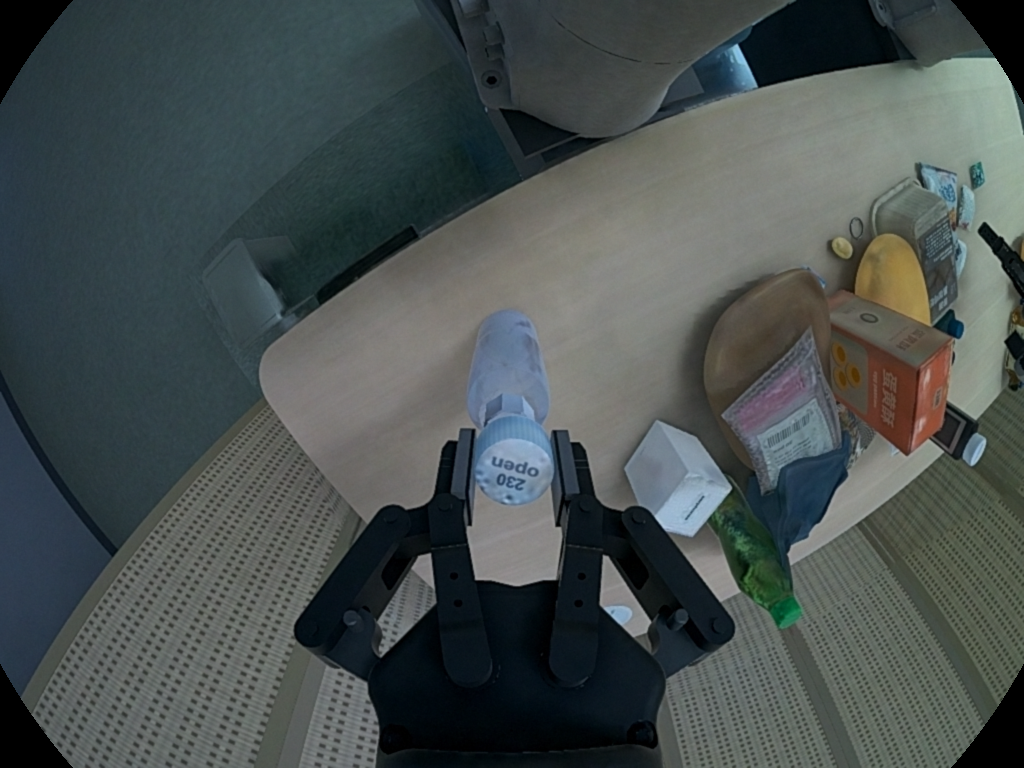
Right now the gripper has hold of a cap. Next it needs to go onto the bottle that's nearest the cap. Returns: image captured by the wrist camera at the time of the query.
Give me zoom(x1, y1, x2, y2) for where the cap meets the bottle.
zoom(400, 340, 580, 520)
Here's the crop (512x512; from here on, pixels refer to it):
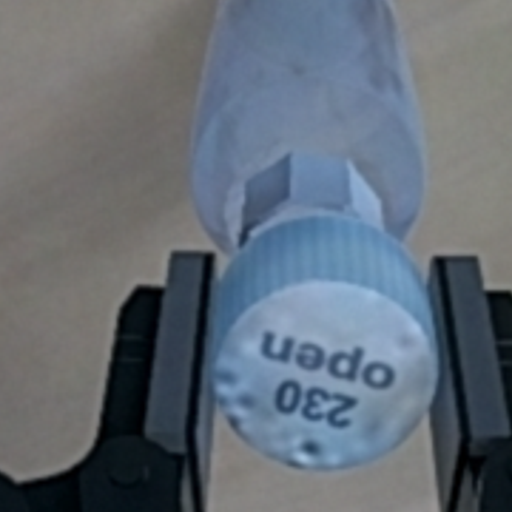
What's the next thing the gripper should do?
Swing the cap's rear end 7 degrees further from the camera, pivoting on its leading end. Move the cap 2.0 mm to the left and 7.8 mm further from the camera. Then push it straight on.
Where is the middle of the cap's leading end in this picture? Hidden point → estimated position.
(321, 310)
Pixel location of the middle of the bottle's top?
(309, 264)
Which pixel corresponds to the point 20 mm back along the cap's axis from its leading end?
(324, 372)
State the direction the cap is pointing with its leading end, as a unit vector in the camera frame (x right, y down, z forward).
[-0.02, -0.30, 0.95]
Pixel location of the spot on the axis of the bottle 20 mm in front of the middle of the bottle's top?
(310, 326)
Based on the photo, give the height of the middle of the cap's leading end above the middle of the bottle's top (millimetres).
26.8 mm
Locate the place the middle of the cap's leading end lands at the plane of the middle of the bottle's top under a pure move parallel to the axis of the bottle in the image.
(319, 227)
